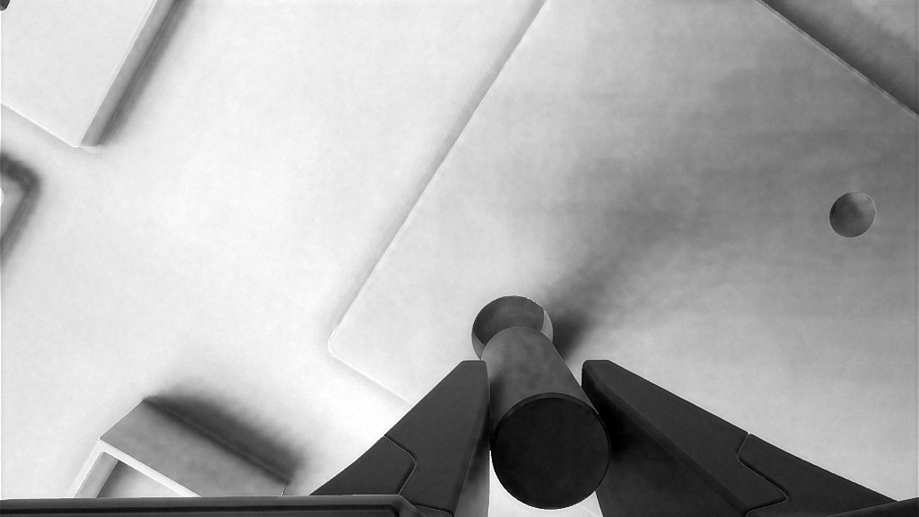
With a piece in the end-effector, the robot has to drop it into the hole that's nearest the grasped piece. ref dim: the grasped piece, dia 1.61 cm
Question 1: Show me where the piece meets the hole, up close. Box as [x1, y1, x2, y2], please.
[290, 127, 680, 517]
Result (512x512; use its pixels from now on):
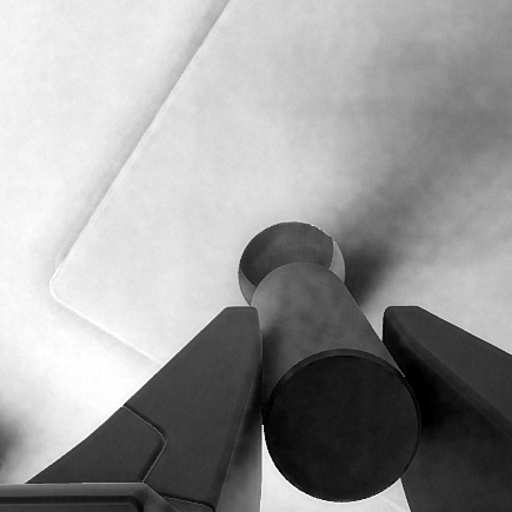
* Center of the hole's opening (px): [291, 273]
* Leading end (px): [301, 311]
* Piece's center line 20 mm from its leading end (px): [314, 347]
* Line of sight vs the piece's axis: 15°
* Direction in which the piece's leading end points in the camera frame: [0.00, -0.08, 1.00]
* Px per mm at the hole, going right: 6.3
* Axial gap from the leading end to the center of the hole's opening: 2.0 mm
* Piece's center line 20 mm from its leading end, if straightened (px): [315, 362]
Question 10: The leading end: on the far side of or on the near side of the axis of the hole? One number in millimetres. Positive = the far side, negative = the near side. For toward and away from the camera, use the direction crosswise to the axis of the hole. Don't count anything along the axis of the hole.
+5.8
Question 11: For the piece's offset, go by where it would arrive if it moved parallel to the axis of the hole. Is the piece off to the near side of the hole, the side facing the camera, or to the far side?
far
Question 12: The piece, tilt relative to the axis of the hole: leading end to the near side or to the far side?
Far side
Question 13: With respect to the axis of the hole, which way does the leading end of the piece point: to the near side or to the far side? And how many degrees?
Far side, 6°
